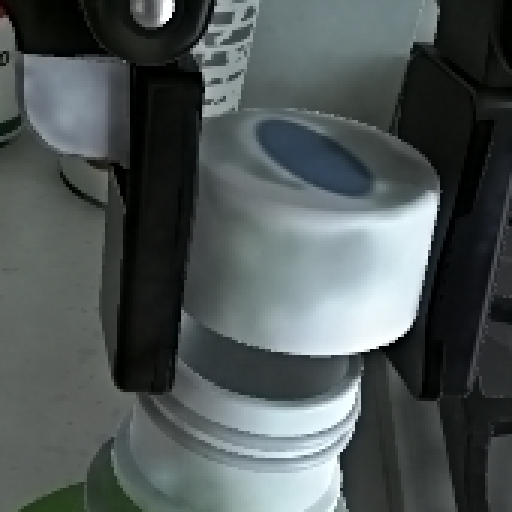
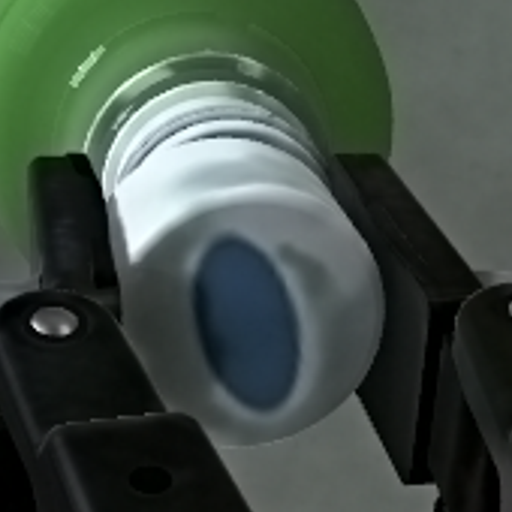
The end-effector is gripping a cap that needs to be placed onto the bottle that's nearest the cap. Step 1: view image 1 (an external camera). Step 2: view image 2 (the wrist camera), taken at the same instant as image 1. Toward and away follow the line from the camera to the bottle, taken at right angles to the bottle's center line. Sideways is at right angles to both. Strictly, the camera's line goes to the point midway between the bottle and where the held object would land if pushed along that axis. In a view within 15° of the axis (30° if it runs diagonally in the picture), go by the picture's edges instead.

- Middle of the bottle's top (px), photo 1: (258, 340)
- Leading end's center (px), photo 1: (290, 287)
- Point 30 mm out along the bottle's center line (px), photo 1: (312, 113)
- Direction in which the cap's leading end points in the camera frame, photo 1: [-0.15, 0.89, 0.44]
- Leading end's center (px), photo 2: (216, 262)
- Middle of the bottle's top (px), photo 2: (232, 232)
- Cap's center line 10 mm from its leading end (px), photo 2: (234, 298)
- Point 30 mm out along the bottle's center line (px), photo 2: (278, 325)
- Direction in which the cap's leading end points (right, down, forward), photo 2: [-0.07, -0.30, 0.95]
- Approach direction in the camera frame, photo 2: [-0.02, -0.24, 0.97]
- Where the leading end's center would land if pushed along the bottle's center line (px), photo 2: (208, 244)
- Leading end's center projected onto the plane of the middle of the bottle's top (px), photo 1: (279, 334)

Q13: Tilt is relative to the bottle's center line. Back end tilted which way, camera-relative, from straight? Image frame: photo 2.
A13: Away from the camera.

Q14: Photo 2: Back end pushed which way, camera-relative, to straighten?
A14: Toward the camera.

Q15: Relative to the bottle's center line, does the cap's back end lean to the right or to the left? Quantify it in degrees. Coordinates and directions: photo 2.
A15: 0.9° right

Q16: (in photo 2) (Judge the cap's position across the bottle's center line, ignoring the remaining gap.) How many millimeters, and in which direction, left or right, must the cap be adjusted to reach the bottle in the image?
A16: 3.1 mm, right

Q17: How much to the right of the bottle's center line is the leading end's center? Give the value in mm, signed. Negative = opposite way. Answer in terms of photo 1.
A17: 2.2

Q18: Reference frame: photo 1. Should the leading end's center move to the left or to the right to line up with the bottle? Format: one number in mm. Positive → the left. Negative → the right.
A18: 2.2
